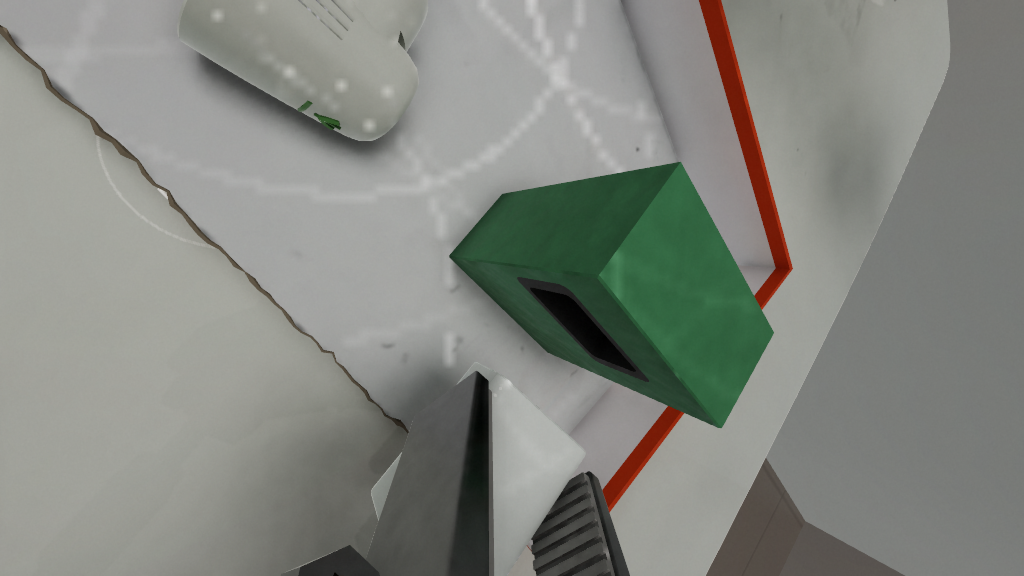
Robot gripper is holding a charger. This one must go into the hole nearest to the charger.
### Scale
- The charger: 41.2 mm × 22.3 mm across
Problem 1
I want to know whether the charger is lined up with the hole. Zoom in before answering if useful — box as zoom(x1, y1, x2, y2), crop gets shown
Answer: zoom(410, 230, 680, 500)
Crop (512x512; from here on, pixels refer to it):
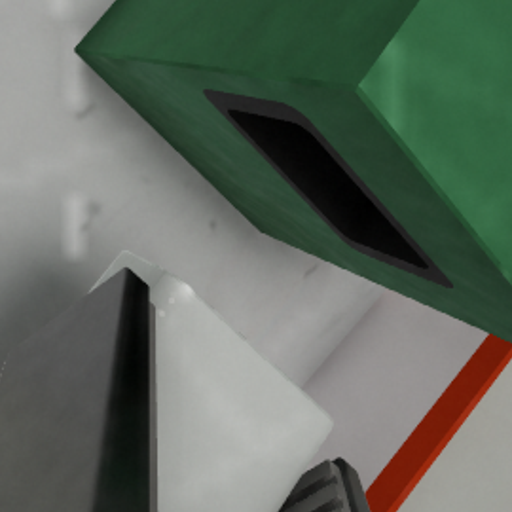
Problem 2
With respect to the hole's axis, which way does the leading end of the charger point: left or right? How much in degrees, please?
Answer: Right, 1.0°
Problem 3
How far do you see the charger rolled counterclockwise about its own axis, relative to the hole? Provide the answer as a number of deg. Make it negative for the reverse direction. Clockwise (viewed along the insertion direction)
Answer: 6.1
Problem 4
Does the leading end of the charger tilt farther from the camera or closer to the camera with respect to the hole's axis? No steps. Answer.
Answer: Farther
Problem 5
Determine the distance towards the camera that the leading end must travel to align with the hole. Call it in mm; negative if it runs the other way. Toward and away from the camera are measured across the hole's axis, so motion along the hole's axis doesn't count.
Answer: -1.6
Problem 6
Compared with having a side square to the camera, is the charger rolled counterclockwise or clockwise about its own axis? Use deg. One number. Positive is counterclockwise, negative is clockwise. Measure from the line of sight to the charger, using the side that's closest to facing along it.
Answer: -34.1
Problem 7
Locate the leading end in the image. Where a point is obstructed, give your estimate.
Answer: (229, 333)
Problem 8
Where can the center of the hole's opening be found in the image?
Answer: (327, 189)
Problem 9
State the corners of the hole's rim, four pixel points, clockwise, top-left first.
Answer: (221, 107), (303, 124), (434, 272), (346, 238)
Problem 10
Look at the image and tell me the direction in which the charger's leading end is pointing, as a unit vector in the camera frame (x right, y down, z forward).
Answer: [0.61, -0.74, 0.29]
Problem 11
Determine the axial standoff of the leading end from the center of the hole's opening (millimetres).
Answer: 30.4 mm
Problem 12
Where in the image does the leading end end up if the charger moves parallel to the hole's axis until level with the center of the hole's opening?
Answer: (330, 188)
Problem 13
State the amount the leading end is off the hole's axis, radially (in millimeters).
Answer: 1.7 mm
